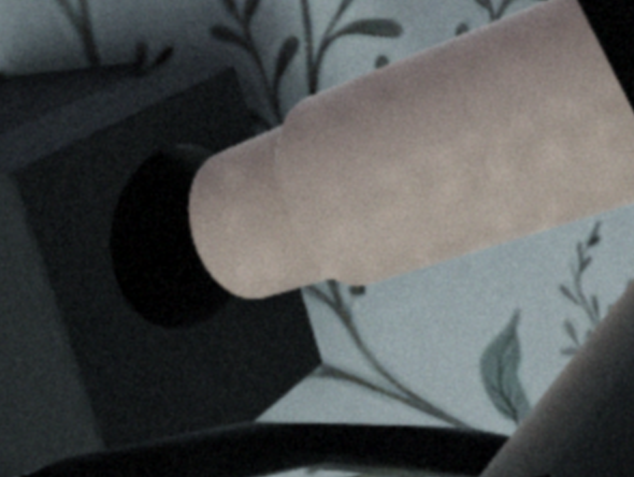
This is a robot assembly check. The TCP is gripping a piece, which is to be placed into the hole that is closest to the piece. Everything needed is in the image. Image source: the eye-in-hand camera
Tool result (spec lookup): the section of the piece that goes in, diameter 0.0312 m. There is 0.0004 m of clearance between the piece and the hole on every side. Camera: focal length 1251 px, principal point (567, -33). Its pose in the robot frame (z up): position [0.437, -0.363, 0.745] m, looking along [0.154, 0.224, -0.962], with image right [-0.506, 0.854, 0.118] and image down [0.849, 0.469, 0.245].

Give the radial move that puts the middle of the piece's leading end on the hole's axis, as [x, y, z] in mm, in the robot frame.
[1.1, 5.0, -3.8]

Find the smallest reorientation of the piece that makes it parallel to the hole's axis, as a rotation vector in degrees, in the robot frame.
[4, 13, -8]

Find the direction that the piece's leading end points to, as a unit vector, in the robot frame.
[0.79, -0.50, -0.36]

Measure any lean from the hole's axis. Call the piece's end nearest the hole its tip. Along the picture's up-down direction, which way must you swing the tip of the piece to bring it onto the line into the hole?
Upward

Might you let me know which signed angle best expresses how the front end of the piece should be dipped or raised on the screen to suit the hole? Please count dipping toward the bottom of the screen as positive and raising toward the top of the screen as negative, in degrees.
-14°

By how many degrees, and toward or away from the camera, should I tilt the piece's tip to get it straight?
6 degrees, away from the camera.

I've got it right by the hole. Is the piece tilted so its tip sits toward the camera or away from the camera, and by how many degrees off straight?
Tip toward the camera, 6°

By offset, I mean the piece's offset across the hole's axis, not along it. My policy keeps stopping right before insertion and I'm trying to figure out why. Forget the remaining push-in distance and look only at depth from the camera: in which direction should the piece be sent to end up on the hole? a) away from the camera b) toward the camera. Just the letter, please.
a
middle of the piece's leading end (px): (238, 225)
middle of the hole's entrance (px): (185, 235)
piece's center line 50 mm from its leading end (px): (495, 134)
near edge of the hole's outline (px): (110, 237)
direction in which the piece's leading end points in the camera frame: [-0.87, 0.35, 0.35]
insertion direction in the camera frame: [-0.86, 0.13, 0.50]
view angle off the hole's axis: 42 degrees
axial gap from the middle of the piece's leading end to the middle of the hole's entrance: 19 mm
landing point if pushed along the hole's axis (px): (157, 228)
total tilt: 15 degrees
